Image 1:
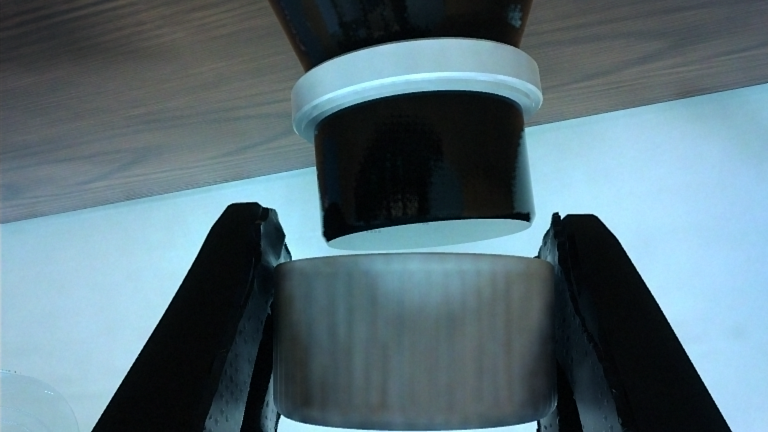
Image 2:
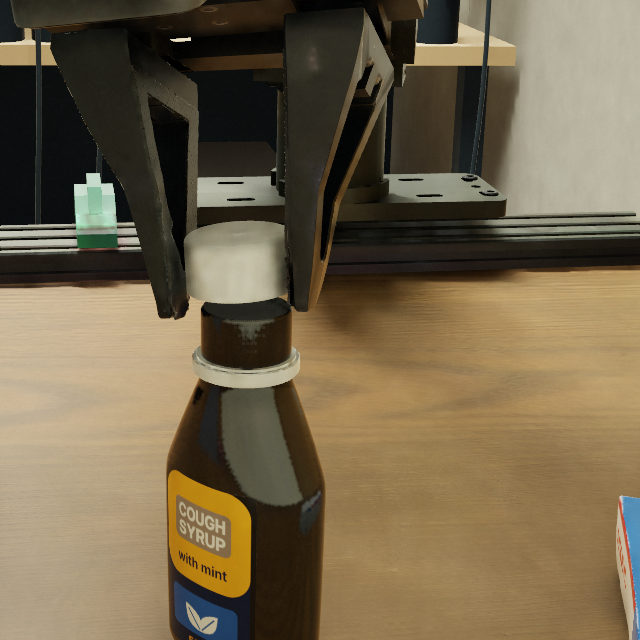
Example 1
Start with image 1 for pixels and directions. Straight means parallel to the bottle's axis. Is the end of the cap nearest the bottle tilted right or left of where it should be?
right
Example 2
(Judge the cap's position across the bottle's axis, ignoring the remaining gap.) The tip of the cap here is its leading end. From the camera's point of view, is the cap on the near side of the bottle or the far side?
The near side.
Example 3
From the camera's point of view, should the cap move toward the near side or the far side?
Toward the far side.
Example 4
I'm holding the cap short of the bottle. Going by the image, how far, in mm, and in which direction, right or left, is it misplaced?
2.2 mm, left
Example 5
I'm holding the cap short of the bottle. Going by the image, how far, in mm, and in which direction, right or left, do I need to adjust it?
2.2 mm, right
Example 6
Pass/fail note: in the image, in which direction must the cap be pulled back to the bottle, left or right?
Right
